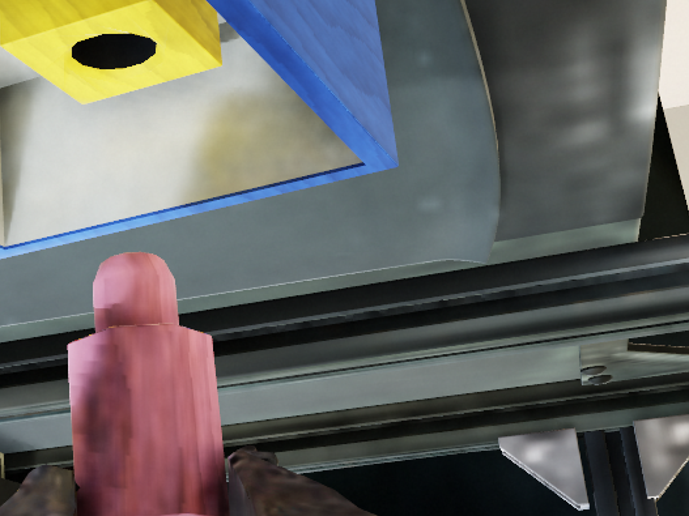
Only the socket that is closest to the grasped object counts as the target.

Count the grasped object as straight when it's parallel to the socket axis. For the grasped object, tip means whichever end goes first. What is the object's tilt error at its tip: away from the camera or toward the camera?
The tip is off by 4.6° away from the camera.
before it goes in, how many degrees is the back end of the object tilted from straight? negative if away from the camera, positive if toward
+4.6°
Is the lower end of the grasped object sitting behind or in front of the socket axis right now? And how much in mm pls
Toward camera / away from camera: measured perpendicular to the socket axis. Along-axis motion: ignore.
1.7 mm in front
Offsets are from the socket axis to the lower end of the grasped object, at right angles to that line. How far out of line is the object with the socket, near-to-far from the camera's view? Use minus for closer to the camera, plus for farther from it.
-1.7 mm
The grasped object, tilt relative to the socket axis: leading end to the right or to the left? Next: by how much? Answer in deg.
0.3° left
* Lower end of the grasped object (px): (131, 263)
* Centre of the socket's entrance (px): (114, 56)
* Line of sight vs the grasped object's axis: 67.8°
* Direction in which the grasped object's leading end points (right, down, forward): [-0.08, -0.92, 0.39]
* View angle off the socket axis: 63.4°
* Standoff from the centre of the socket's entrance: 29.2 mm
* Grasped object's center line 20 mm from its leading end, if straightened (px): (143, 423)
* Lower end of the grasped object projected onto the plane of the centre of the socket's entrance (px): (116, 51)
